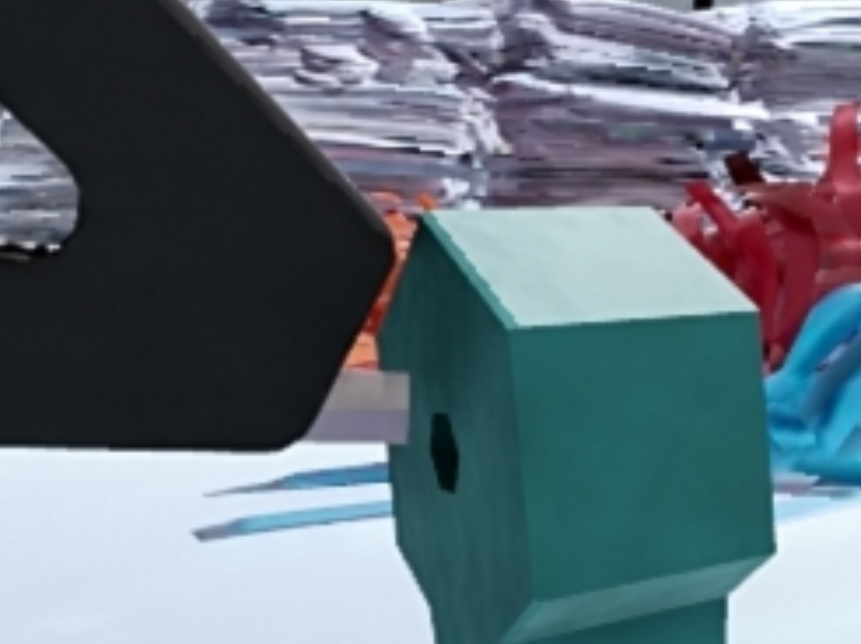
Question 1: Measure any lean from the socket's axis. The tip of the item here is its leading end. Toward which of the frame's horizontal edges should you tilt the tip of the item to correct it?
Toward the top edge
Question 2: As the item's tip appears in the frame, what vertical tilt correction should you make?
Tip tilted up
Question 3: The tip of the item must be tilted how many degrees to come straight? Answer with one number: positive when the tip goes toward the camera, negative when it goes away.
-12°
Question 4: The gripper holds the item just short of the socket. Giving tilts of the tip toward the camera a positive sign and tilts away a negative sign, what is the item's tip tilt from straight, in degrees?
+12°
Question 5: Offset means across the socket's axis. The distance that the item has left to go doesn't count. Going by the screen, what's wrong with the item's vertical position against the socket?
It's high
